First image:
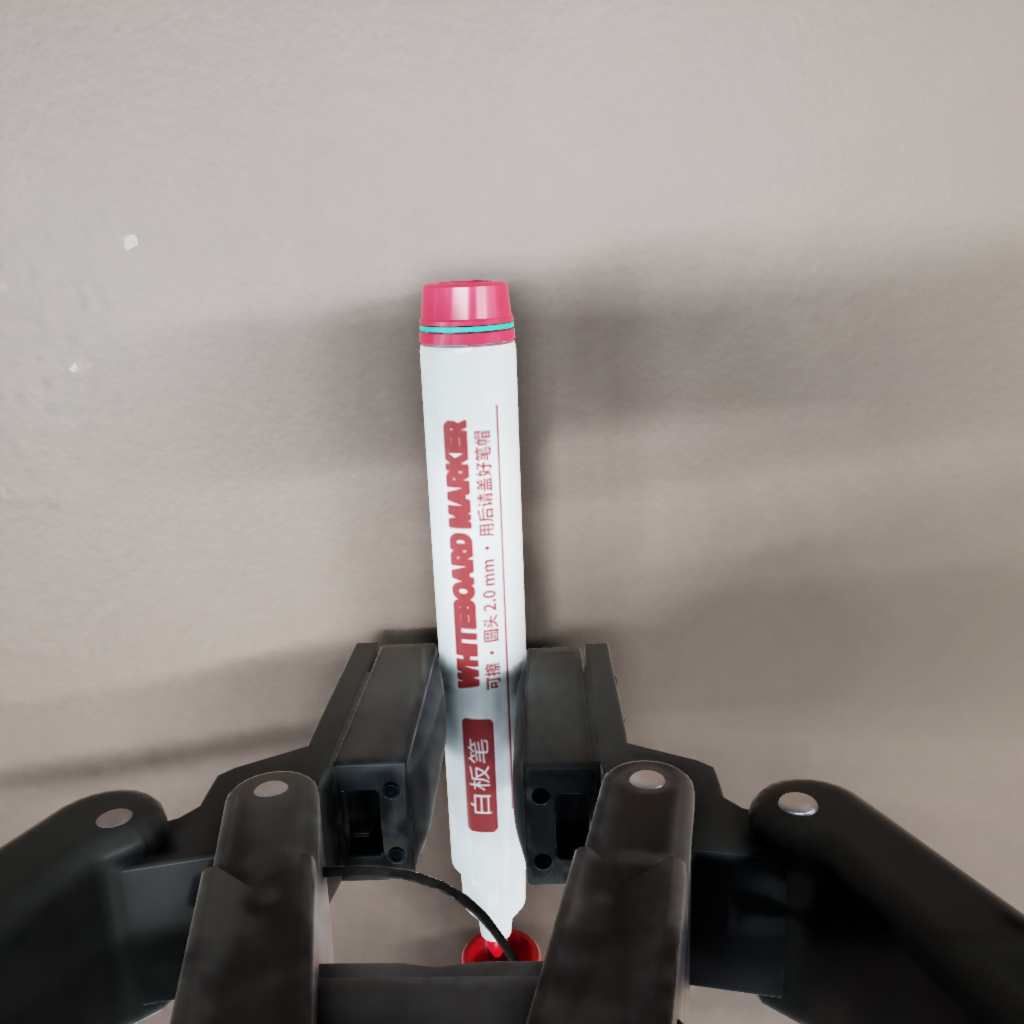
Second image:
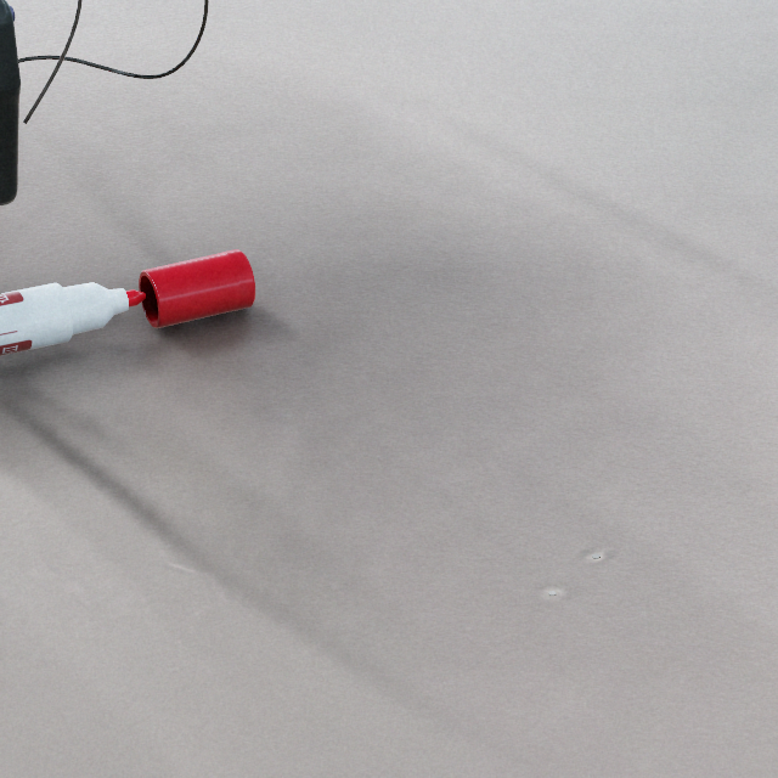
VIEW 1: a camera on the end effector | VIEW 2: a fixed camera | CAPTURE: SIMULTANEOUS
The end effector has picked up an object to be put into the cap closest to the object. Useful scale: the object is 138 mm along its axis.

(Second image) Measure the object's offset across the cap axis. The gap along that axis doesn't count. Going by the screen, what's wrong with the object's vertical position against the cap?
It's high
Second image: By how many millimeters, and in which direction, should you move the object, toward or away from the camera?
1 mm away from the camera
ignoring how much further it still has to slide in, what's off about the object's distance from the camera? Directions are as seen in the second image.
it's too close
